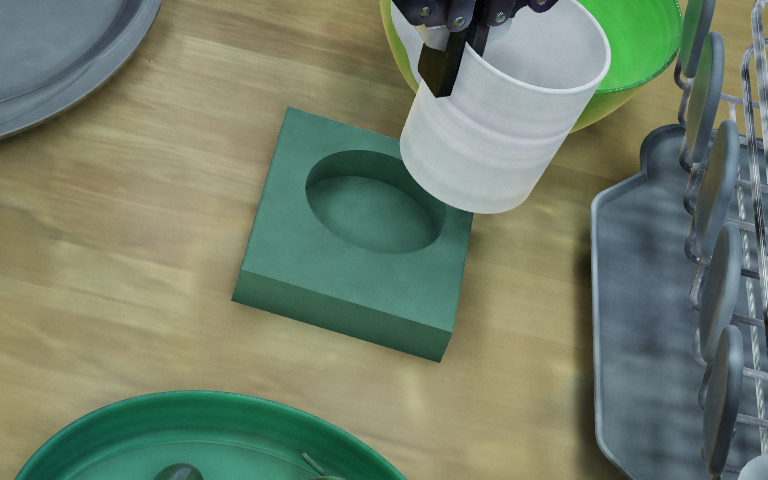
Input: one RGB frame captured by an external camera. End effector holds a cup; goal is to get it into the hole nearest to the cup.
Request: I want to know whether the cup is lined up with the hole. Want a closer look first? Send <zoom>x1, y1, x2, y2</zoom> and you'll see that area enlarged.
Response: <zoom>220, 0, 690, 470</zoom>
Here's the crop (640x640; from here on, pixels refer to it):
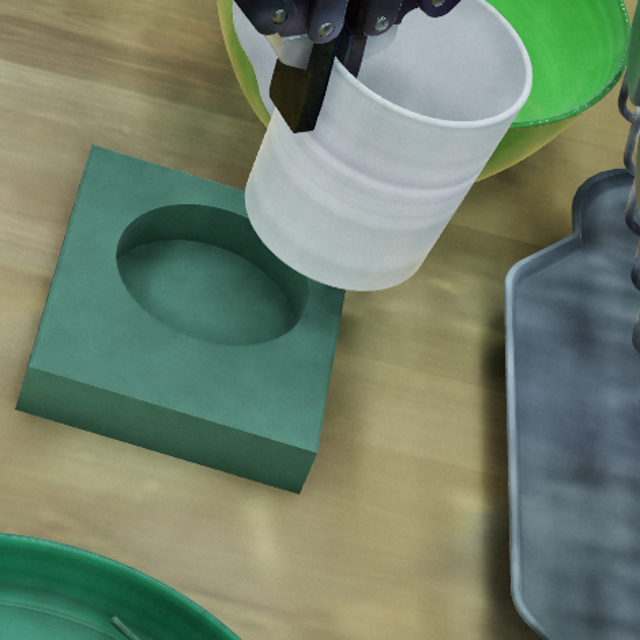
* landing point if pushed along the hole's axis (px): (304, 296)
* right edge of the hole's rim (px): (306, 309)
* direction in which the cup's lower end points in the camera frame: [-0.31, 0.65, 0.69]
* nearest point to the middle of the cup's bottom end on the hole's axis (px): (241, 197)
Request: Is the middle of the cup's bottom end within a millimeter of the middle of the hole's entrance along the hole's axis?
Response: no
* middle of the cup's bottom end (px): (334, 221)
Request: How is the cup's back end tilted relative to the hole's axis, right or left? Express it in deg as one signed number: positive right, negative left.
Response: +3
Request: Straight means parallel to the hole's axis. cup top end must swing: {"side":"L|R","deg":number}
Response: {"side":"L","deg":3}
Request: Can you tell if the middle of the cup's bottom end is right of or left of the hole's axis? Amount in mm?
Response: right, 32 mm
